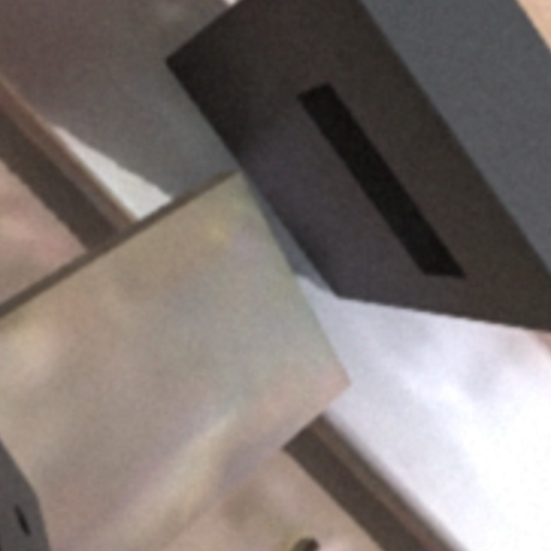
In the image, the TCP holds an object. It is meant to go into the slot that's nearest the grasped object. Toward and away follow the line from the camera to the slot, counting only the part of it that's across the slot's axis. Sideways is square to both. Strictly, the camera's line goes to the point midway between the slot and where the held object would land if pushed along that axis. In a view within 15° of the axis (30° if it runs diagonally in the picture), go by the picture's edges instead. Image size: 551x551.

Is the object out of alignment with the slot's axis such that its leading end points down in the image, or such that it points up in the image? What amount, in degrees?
Down, 6°
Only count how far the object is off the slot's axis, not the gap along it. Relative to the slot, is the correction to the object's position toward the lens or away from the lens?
Away from the lens
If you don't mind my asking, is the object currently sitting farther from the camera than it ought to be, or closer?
closer
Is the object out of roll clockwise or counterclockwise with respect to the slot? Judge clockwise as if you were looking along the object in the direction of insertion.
Clockwise
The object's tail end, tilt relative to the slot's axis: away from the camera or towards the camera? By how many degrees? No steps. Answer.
Towards, 6°
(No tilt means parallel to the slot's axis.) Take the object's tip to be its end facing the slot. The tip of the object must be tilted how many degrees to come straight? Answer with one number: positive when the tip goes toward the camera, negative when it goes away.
+6°
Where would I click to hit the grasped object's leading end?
(282, 276)
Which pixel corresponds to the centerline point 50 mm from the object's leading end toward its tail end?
(71, 435)
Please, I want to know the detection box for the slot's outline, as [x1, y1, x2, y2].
[295, 82, 468, 278]
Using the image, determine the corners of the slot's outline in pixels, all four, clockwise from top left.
(295, 95), (328, 82), (468, 278), (423, 274)
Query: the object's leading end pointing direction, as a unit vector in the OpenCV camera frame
[0.77, -0.43, 0.47]
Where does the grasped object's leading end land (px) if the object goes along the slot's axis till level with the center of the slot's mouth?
(389, 175)
